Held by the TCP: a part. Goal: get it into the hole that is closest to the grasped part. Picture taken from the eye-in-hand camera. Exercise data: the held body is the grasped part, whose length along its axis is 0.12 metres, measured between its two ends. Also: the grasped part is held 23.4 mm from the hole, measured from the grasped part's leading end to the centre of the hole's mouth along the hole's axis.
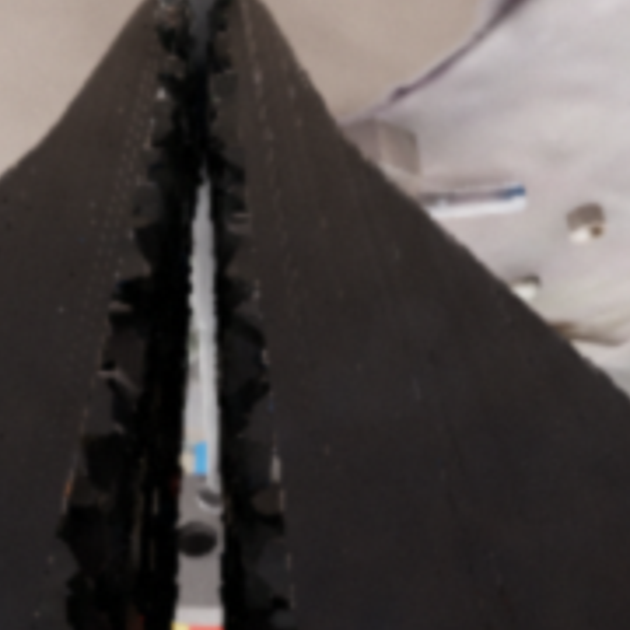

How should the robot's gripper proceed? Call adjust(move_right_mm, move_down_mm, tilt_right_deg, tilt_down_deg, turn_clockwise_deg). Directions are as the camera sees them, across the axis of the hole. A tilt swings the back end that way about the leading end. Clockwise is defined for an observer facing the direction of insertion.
adjust(-5.4, 2.6, 0, 7, 0)
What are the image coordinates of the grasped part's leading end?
(219, 497)
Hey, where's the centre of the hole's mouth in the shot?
(195, 539)
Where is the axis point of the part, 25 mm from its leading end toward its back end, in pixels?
(215, 441)
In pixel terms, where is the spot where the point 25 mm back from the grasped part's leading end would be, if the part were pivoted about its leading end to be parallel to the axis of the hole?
(215, 457)
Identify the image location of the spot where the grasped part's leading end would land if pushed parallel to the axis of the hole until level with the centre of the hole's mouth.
(223, 526)
